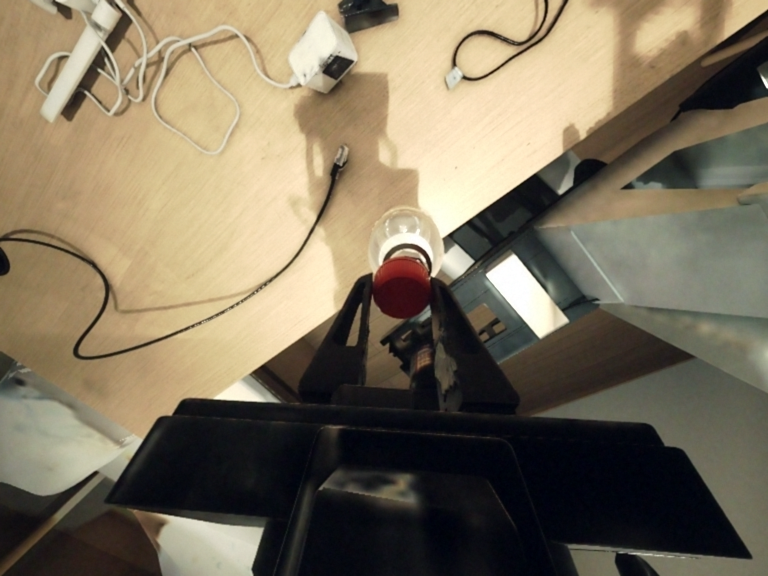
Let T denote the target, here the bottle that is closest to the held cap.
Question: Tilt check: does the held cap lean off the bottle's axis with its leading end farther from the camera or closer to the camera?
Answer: closer
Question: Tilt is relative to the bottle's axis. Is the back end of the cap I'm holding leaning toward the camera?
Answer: No.
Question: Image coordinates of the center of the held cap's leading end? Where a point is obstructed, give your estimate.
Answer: [401, 280]
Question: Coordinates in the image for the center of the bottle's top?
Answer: [407, 276]
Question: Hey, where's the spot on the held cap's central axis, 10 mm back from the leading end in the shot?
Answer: [401, 291]
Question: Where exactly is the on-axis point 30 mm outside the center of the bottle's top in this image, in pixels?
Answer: [409, 297]
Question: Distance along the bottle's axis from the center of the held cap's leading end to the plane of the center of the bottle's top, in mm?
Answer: 6.6 mm
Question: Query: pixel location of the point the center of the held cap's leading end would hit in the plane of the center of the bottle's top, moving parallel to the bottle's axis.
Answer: [401, 277]
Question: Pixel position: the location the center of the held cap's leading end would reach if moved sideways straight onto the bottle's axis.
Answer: [407, 280]
